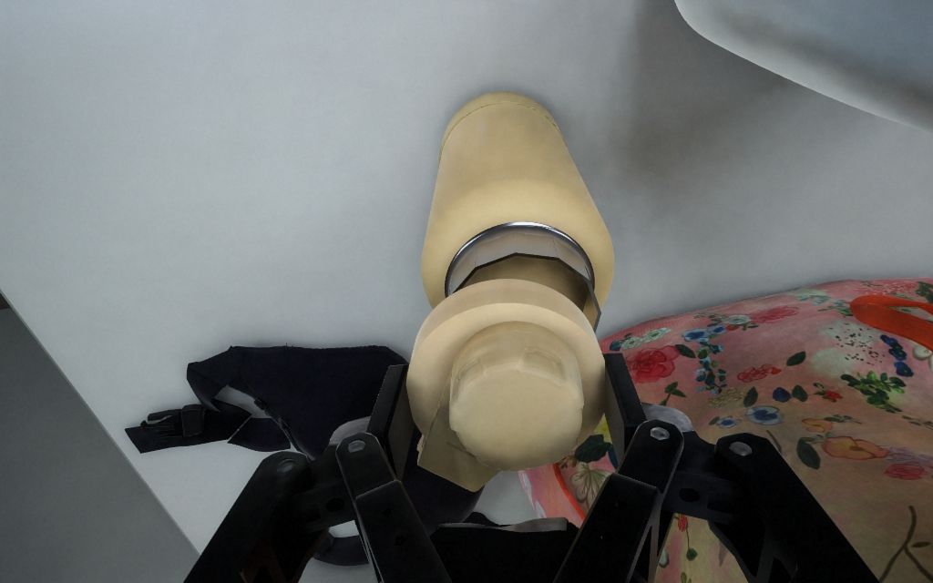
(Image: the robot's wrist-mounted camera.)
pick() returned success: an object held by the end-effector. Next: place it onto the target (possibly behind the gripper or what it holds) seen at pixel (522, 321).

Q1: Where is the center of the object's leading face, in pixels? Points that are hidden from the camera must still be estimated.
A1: (504, 362)
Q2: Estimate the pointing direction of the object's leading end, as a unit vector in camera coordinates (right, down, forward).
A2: [0.04, -0.42, 0.91]
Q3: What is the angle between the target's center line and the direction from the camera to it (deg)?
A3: 35°
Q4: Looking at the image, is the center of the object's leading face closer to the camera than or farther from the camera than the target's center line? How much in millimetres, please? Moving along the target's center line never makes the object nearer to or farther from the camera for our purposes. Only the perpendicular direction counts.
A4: Farther, 2.9 mm
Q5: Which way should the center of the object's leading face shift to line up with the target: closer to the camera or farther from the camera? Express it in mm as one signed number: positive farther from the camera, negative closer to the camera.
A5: -2.9
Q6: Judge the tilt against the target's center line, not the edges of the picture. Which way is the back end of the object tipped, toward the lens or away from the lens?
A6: Toward the lens
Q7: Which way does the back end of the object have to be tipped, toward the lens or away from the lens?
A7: Away from the lens
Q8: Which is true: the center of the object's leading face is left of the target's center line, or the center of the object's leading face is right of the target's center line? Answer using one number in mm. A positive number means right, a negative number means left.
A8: -8.3
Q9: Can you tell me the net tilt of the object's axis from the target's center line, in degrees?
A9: 6°
